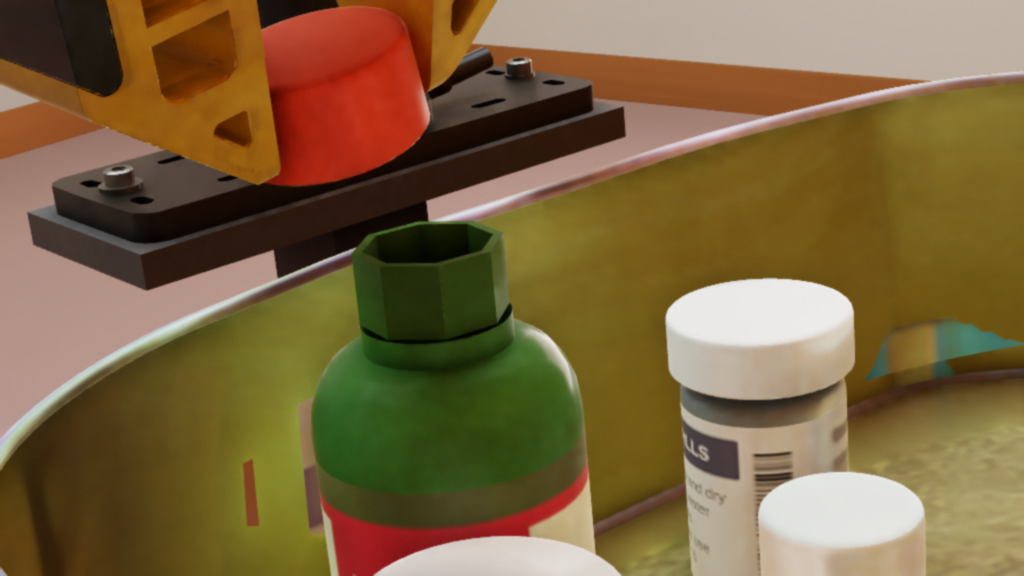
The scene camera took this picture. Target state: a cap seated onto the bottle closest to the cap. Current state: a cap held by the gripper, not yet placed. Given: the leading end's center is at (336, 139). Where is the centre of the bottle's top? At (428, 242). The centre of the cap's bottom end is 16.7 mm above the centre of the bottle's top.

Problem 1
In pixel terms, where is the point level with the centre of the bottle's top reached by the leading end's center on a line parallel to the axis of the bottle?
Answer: (351, 252)
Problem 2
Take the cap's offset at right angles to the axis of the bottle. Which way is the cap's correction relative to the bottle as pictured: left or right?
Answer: Right
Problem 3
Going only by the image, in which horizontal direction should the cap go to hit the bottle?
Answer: Rightward
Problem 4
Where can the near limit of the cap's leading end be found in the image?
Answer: (342, 181)
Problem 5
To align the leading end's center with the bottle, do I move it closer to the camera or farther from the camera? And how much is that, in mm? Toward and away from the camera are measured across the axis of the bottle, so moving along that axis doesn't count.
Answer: 0.5 mm farther
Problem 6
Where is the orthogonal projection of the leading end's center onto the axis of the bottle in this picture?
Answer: (415, 130)
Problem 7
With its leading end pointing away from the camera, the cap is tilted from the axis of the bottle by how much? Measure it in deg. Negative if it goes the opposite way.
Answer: 11
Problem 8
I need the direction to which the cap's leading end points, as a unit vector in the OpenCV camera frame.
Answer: [0.21, 0.84, 0.50]
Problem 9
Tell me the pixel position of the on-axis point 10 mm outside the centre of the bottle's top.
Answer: (420, 175)
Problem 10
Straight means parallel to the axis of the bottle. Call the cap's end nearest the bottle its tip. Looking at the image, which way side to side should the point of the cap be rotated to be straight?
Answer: Left
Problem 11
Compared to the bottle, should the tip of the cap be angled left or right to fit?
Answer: Left.
